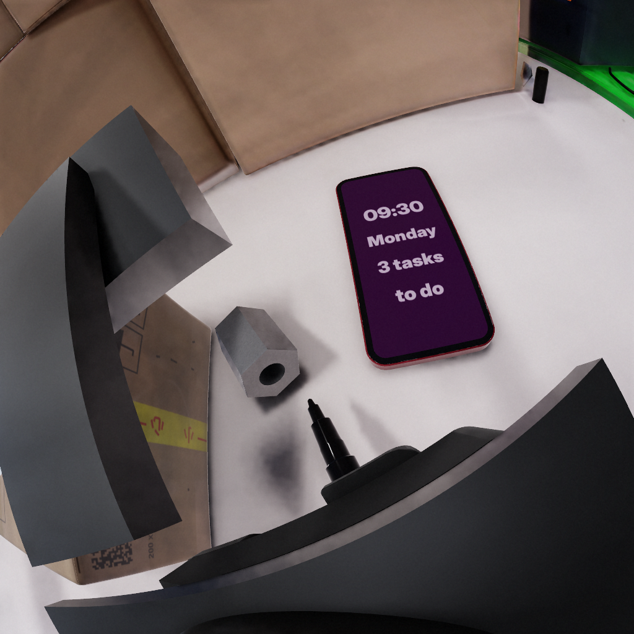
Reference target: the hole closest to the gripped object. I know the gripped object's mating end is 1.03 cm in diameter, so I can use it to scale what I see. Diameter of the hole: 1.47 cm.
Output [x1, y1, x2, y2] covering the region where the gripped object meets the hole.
[200, 330, 360, 490]
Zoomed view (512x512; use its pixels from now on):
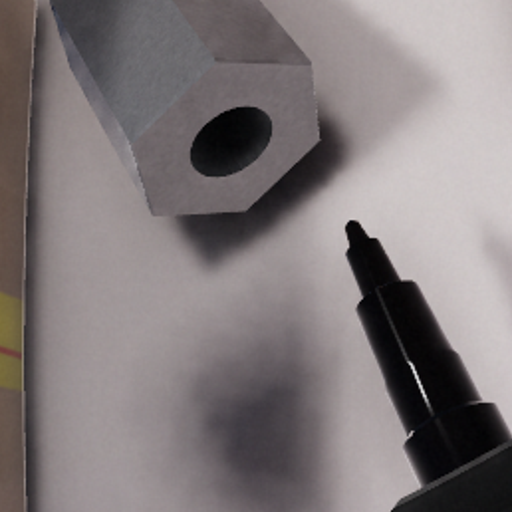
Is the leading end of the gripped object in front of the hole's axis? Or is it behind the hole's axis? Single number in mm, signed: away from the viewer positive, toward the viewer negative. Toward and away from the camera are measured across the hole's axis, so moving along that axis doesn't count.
6
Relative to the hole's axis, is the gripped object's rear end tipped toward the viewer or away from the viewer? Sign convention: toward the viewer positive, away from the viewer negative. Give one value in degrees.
-2
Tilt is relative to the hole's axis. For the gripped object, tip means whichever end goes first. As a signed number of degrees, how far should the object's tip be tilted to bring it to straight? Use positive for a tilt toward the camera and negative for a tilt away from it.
-2°
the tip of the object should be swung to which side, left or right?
left
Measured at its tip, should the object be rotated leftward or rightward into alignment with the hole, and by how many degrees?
Leftward, 11°
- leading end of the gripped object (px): (349, 220)
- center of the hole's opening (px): (231, 142)
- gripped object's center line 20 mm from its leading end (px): (401, 328)
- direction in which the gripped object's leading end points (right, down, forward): [-0.38, -0.63, 0.68]
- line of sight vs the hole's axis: 50°
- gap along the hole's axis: 22 mm
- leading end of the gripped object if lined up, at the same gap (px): (296, 233)
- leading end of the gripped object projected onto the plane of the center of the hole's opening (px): (282, 133)
